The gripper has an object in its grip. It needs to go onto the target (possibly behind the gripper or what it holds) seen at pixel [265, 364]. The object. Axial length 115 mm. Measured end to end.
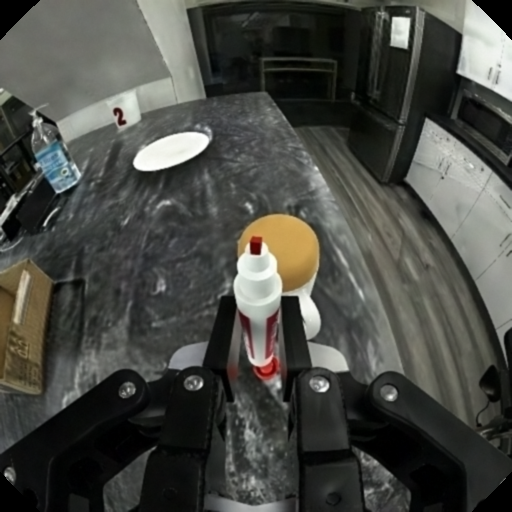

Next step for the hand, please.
Tilt the object's upper end 3° toward the bottom of the picture, pivoting on its bottom. Shift the object 3.5 mm to the right and 6.3 mm toward the bottom of the picture. Then slide it straight on.
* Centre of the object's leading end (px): (260, 355)
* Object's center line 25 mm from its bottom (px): (260, 344)
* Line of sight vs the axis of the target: 10°
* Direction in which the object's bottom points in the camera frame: [0.03, 0.64, 0.77]
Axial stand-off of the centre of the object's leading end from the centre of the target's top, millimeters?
Unclear when looking along the axis: probably 0 to 10 mm. A look from the side would settle it.
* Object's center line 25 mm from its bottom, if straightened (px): (258, 346)
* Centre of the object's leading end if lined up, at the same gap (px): (265, 363)
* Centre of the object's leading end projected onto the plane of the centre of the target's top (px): (260, 355)
